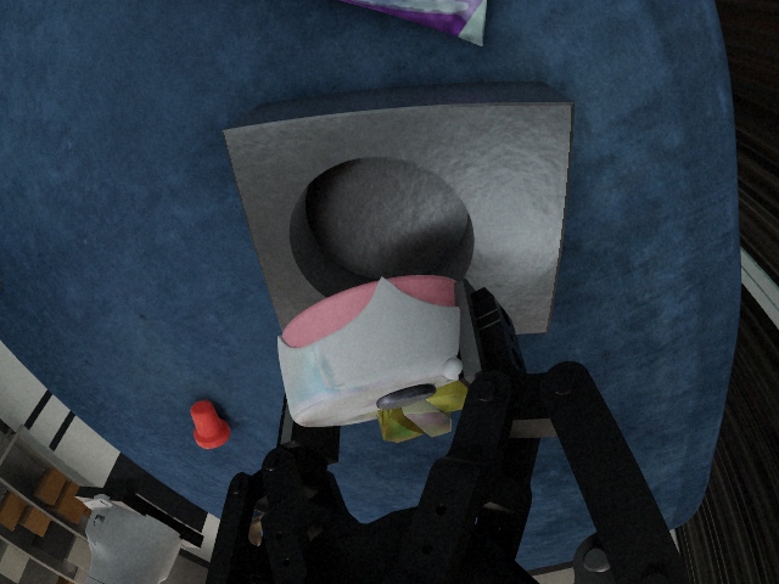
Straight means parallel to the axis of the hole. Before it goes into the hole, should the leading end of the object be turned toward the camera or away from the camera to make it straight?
away
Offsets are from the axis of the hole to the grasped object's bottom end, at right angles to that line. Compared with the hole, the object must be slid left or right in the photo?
Left
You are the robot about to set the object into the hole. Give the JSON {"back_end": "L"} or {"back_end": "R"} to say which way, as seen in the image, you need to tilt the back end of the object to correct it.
{"back_end": "L"}
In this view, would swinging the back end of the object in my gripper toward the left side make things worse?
No
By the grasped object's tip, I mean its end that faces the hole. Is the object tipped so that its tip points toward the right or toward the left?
Its tip points toward the left.
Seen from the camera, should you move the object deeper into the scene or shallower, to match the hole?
Shallower
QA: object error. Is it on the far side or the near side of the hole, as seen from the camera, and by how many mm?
Far side, 15 mm
